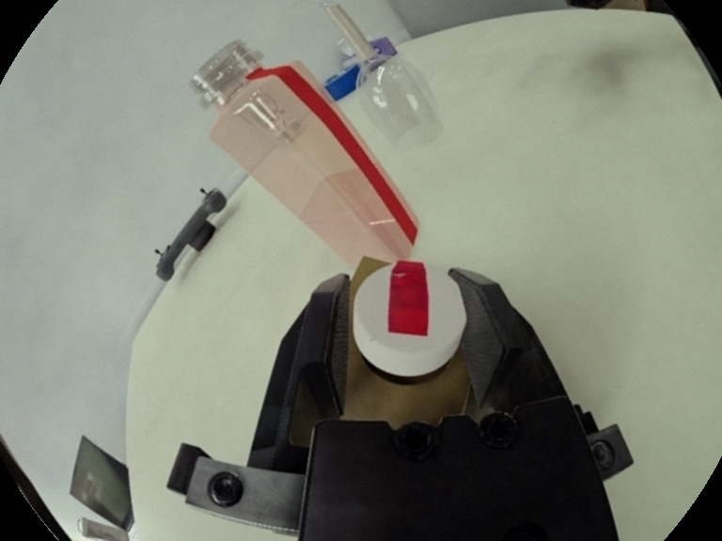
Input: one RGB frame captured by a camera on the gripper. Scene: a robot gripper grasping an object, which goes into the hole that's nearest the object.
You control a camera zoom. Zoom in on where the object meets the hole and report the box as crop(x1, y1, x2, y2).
crop(310, 250, 500, 440)
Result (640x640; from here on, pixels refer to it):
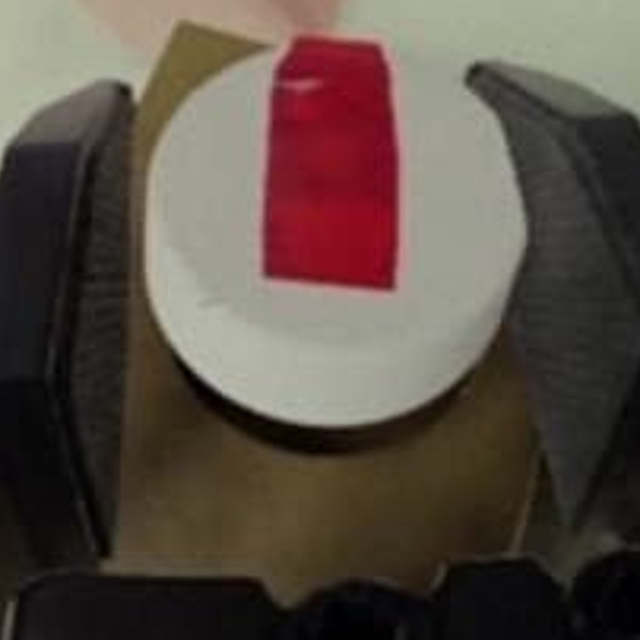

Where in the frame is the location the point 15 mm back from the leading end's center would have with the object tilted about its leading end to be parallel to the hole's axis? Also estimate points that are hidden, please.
x=339, y=191

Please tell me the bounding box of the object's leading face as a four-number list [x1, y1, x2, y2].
[147, 110, 508, 426]

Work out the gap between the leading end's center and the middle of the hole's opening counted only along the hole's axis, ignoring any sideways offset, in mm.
12.4 mm

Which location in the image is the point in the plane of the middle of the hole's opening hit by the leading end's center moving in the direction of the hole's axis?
x=324, y=293

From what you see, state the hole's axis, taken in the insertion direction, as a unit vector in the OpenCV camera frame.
[0.09, 0.56, 0.82]

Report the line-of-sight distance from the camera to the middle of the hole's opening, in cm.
11.6 cm

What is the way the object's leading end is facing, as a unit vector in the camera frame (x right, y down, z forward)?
[0.06, 0.66, 0.75]

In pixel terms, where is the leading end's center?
x=330, y=253

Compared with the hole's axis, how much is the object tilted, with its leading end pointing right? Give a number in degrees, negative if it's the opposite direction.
0

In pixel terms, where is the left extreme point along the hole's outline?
x=165, y=262

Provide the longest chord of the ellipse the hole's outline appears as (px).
336 px

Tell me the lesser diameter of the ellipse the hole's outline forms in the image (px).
311 px

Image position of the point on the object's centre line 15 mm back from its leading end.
x=343, y=175

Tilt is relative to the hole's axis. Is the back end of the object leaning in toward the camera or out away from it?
away

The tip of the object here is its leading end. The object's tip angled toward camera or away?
toward

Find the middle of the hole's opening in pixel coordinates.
x=331, y=289

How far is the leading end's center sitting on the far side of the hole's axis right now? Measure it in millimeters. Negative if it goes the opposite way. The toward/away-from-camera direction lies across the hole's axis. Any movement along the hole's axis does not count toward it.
-0.7

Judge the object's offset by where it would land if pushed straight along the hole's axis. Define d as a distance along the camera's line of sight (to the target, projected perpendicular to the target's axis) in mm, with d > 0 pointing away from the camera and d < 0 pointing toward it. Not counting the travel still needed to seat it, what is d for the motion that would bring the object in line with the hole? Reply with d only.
0.7

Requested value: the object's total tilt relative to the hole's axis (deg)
7 deg
